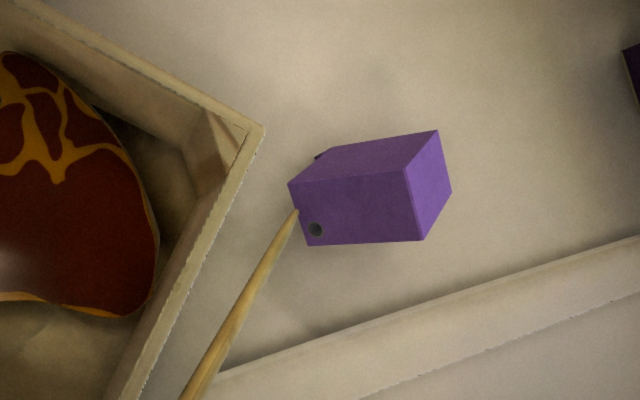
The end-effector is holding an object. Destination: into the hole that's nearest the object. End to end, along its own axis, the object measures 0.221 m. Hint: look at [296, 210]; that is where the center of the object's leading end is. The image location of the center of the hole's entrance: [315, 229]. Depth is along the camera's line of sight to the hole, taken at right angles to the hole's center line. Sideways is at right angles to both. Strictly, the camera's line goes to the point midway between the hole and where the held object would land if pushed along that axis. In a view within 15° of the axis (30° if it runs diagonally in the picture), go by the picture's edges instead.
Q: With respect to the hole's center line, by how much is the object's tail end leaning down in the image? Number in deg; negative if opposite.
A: 12

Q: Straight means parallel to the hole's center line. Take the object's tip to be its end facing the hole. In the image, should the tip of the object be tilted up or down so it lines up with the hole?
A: down

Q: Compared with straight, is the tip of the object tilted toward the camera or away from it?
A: The tip is tilted 2° away from the camera.

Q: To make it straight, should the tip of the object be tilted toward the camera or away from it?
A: The tip should be tilted 2° toward the camera.
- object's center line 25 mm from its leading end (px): [271, 255]
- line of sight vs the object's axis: 39°
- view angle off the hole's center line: 40°
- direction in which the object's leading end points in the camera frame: [0.27, -0.53, 0.80]
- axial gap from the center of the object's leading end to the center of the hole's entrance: 1.9 mm
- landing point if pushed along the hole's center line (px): [299, 208]
